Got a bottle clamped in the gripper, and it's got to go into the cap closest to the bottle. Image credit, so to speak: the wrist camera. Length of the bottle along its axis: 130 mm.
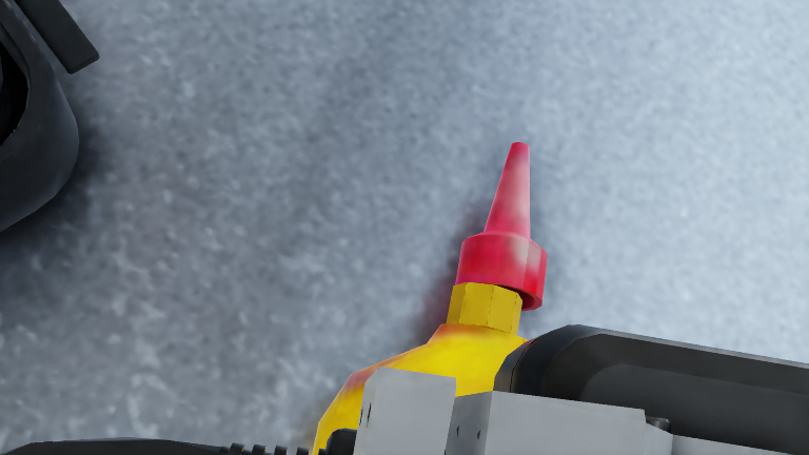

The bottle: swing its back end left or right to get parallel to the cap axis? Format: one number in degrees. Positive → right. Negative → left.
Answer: 0

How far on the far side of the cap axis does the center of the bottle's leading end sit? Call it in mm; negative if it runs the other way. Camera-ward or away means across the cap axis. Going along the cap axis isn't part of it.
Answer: -6.0

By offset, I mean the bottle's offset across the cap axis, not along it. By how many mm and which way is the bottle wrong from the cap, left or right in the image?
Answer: 2.4 mm left

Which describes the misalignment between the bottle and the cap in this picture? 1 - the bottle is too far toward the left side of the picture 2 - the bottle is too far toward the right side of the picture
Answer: 1

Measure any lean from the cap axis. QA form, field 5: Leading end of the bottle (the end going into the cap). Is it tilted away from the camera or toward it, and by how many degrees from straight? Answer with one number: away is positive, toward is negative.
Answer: -3°

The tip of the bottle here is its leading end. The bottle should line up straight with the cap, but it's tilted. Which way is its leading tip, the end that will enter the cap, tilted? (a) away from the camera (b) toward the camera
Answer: b

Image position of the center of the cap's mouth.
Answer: [498, 296]

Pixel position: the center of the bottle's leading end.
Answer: [487, 293]

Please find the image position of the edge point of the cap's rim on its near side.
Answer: [500, 284]

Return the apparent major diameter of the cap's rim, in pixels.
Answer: 75 px

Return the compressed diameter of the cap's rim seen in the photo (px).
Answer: 23 px

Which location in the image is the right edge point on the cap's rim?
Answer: [536, 303]

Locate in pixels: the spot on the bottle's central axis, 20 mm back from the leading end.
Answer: [472, 383]

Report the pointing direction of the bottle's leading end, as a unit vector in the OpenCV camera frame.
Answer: [0.19, -0.93, 0.31]

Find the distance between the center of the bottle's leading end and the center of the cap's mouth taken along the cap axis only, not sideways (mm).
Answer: 1.6 mm

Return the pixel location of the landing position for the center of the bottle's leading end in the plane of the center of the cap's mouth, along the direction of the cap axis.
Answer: [489, 286]

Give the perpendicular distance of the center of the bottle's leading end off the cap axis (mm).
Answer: 6.4 mm
